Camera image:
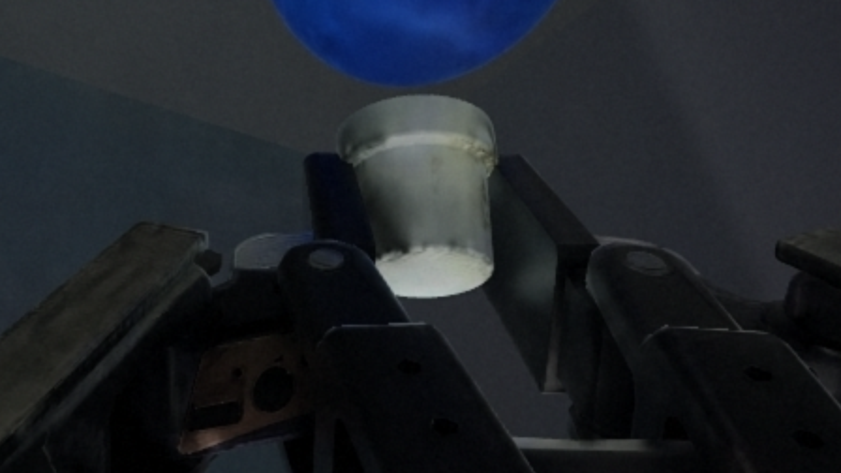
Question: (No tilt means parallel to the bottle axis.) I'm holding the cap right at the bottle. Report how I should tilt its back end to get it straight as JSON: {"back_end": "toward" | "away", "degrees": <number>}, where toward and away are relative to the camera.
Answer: {"back_end": "away", "degrees": 2}
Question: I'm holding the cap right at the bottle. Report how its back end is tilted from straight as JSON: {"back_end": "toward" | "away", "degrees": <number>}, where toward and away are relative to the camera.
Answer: {"back_end": "toward", "degrees": 2}
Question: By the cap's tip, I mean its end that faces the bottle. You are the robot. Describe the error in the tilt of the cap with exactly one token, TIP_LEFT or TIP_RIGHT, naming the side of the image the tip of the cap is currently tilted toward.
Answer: TIP_LEFT
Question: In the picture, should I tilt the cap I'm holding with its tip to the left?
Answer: No
